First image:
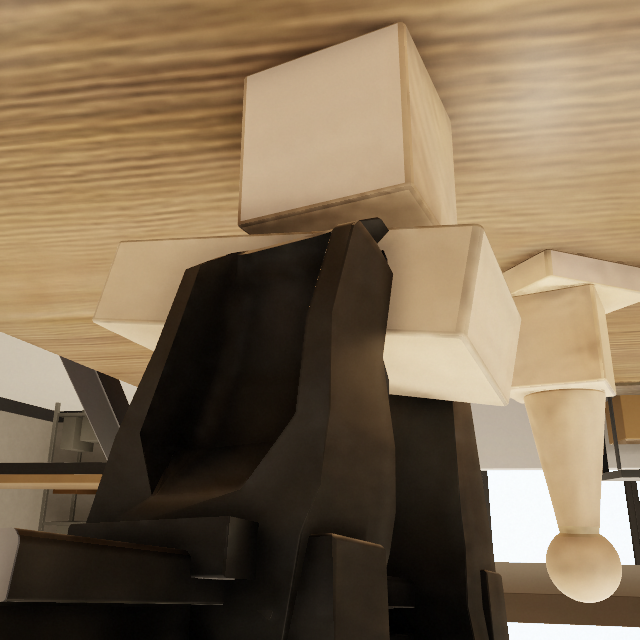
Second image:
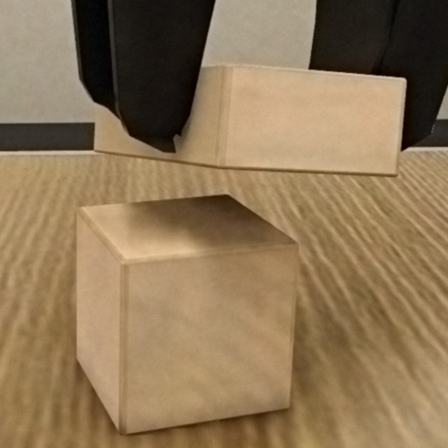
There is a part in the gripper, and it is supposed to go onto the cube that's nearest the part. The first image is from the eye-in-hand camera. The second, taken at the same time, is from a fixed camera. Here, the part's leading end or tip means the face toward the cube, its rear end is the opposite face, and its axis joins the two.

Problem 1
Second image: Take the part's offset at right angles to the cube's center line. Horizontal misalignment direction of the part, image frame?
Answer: right

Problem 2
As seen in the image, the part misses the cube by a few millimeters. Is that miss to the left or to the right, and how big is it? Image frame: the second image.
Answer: To the right, 7 mm

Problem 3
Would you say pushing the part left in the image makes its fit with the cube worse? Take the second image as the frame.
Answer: No

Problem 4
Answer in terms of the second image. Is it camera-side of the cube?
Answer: No.

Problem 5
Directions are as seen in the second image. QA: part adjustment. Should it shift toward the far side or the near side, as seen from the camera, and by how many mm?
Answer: Near side, 6 mm

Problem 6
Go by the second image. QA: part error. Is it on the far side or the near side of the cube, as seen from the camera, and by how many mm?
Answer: Far side, 6 mm

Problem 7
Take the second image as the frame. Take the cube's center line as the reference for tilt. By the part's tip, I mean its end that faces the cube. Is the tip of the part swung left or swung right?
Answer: It's swung left.

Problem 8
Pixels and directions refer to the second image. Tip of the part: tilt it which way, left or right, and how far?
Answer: 3° to the right

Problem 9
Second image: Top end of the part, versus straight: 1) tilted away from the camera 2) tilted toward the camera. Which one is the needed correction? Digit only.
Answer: 2

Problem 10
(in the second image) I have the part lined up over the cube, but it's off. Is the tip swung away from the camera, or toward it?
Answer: Toward the camera.
